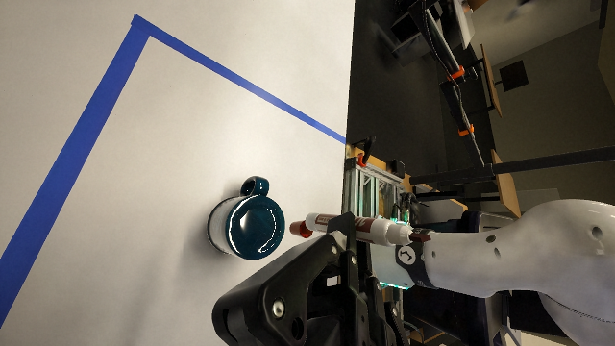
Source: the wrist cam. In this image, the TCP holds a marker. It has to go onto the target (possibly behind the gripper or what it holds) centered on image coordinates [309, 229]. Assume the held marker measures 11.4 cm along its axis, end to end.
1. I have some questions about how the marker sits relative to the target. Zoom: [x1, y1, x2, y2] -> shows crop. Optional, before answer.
[270, 170, 370, 270]
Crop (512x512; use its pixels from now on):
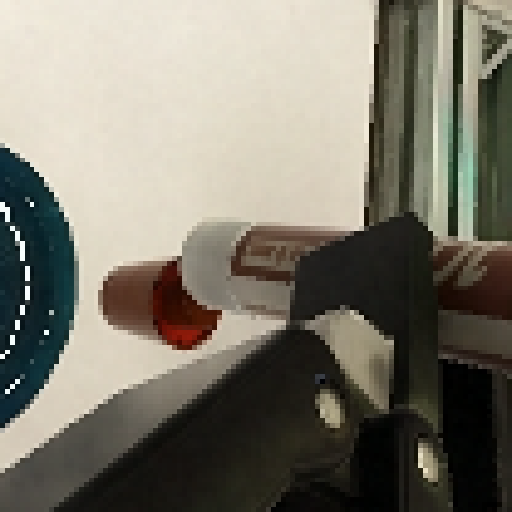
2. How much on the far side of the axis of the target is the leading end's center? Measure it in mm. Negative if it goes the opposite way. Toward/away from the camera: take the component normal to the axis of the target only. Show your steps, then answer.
Leading end at (217, 262), target at (204, 303)
Gap along the axis ≈ 3.1 mm
Pushed straight on, it lands at (207, 261)
Its miss has a component of 0.7 px further from the camera
Scale that way ≈ 3.81 px/mm
Offset = 0.7 / 3.81 = 0.2 mm
So: 0.2
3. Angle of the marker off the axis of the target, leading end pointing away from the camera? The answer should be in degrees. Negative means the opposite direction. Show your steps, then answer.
Leading end at (217, 262)
50 mm back along its center line: (392, 289)
If it were straight, that would be at (412, 267)
The difference has a component of 18.3 px nearer to the camera
At about 4.06 px/mm, that's 18.3 / 4.06 = 4.5 mm
Its rear end leans asin(4.5 / 50) = 5° that way, so its leading end points further from the camera
So: 5
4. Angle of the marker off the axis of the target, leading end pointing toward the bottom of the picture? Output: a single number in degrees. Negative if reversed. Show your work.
Leading end at (217, 262)
50 mm back along its center line: (392, 289)
If it were straight, that would be at (412, 267)
The difference has a component of 23.3 px toward the bottom of the picture
At about 6.36 px/mm, that's 23.3 / 6.36 = 3.7 mm
Its rear end leans asin(3.7 / 50) = 4° that way, so its leading end points toward the top of the picture
So: -4
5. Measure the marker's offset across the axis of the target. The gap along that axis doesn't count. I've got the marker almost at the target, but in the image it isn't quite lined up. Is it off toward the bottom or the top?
top
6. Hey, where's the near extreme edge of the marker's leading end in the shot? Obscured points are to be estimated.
(179, 259)
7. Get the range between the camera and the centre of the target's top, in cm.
21.1 cm
